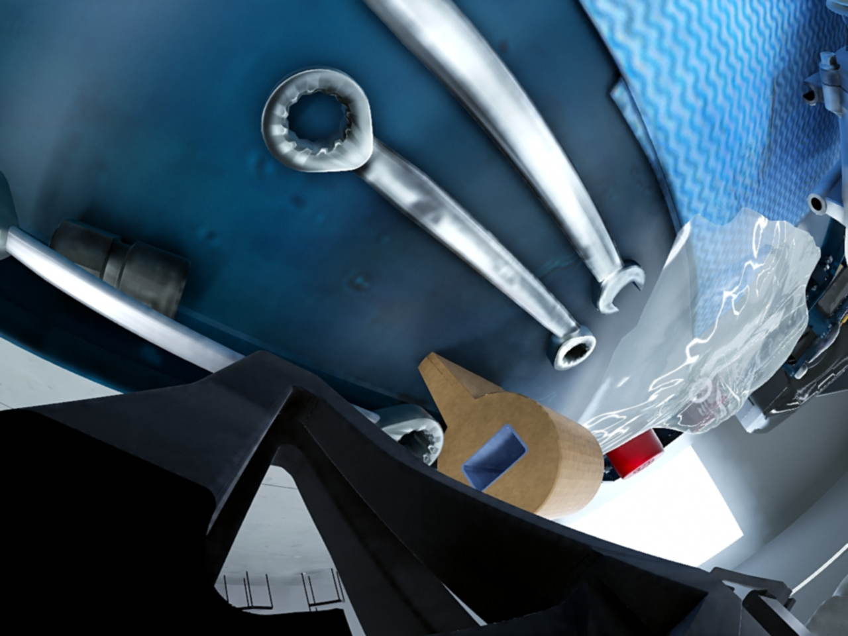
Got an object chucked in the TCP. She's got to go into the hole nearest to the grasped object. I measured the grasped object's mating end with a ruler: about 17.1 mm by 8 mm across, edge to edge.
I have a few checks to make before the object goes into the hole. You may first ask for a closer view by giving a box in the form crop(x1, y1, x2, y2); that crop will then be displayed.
crop(370, 370, 570, 570)
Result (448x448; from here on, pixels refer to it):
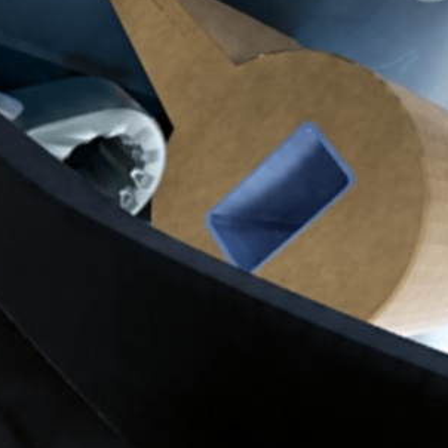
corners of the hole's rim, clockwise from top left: (206, 217), (306, 123), (351, 181), (244, 276)
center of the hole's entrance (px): (276, 201)

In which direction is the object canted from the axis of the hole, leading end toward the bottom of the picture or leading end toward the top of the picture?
down

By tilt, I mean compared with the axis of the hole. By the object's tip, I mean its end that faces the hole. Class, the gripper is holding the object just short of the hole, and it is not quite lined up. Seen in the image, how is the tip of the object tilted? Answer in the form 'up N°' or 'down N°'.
down 4°
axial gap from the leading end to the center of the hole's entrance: 24.1 mm

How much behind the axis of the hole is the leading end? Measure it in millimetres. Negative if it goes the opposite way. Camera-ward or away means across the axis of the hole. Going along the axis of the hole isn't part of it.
+4.6

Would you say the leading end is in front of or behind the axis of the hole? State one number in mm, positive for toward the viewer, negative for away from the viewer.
-4.6

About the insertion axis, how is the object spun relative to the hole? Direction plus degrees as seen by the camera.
CCW 16°
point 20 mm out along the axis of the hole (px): (190, 186)
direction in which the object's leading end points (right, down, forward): [0.72, 0.44, 0.54]
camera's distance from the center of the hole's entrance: 11.4 cm

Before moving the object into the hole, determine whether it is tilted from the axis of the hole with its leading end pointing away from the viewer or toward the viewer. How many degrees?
toward, 8°

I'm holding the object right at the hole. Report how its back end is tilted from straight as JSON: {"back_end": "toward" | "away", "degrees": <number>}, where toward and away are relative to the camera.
{"back_end": "away", "degrees": 8}
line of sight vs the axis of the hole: 30°
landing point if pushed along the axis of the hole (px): (247, 197)
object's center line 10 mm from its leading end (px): (71, 155)
